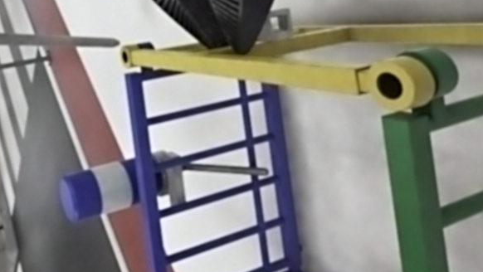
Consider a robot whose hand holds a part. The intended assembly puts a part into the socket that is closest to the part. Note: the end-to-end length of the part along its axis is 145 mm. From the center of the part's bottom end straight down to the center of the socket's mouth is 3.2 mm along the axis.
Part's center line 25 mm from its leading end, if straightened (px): (79, 49)

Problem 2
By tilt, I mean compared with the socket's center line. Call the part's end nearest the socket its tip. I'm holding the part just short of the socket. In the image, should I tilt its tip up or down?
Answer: Up

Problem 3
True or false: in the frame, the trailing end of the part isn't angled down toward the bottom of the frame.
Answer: True
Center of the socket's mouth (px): (124, 57)
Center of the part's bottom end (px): (118, 43)

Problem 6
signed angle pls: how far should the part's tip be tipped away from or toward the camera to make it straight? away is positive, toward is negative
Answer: -25°

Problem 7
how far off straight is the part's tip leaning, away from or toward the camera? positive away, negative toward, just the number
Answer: +25°

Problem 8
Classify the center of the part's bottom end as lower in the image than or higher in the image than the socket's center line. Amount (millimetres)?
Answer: 9.0 mm higher

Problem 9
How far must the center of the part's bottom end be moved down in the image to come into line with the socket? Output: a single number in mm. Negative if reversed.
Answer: 9.0
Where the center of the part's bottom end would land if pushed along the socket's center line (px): (122, 42)
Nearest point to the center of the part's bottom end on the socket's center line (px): (120, 58)
